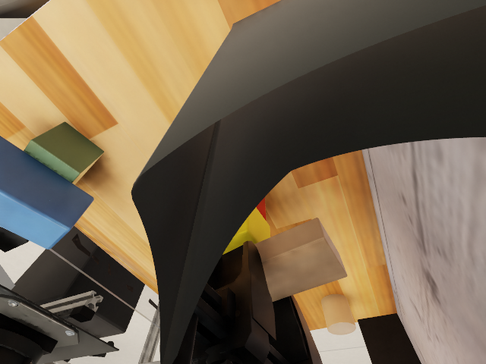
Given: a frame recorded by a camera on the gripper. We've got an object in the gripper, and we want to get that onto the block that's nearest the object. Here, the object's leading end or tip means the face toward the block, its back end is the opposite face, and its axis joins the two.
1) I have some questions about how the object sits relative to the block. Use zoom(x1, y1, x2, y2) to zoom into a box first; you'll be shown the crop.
zoom(110, 74, 400, 364)
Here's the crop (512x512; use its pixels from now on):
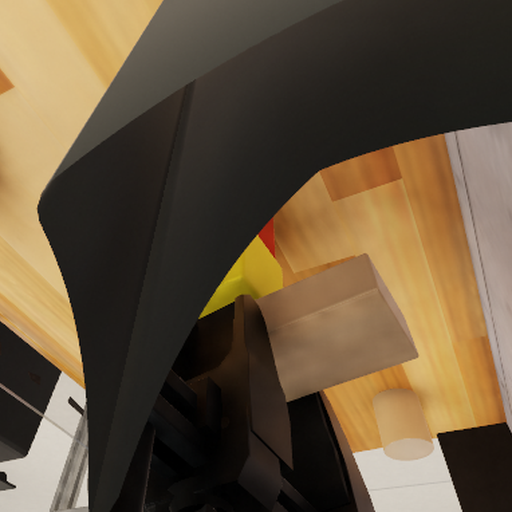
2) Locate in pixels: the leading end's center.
(251, 339)
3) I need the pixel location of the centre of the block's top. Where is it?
(225, 319)
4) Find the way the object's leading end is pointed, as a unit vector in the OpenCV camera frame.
[0.03, -0.50, 0.86]
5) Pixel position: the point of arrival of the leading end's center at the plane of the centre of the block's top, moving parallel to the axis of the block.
(251, 324)
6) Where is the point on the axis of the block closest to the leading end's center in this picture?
(224, 334)
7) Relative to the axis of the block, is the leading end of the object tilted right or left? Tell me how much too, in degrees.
0°
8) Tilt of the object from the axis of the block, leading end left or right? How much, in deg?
0°
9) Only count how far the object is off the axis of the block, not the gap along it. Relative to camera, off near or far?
Far
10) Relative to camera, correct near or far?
Near
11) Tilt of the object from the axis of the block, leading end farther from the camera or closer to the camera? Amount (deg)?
Farther, 5°
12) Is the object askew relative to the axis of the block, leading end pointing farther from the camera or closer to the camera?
Farther
